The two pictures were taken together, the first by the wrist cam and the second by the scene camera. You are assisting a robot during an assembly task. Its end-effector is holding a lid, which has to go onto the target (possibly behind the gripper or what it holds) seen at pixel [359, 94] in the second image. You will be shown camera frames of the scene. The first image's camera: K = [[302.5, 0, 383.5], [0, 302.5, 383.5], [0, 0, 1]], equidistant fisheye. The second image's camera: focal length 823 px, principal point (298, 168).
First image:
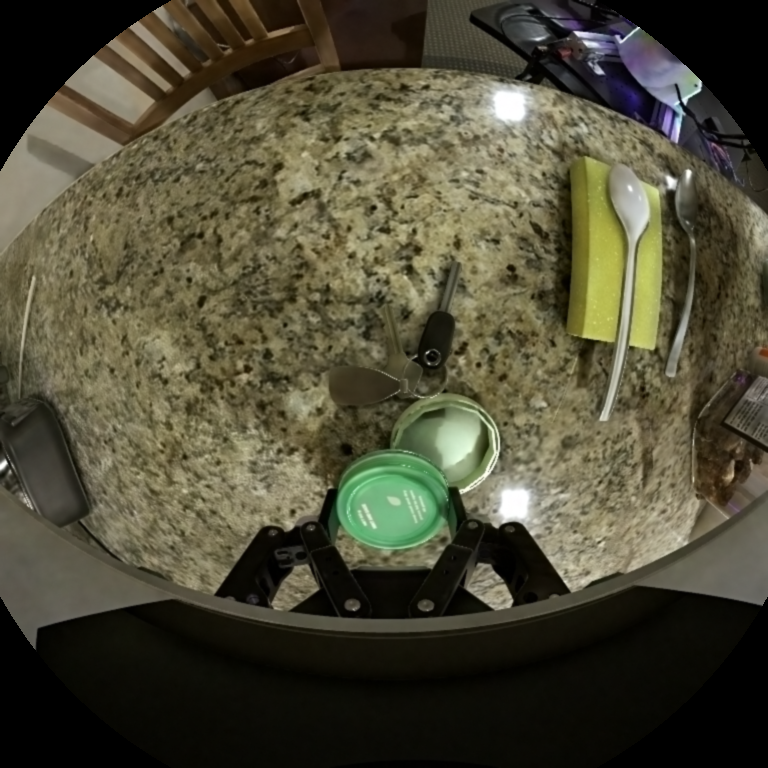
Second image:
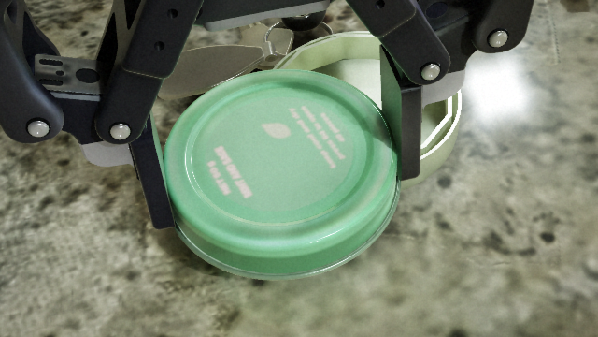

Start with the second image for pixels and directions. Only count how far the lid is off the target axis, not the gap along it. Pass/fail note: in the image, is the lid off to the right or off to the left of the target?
Off to the left
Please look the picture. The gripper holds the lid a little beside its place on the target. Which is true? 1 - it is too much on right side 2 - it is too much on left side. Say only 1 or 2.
2
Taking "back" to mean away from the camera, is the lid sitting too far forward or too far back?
too far forward
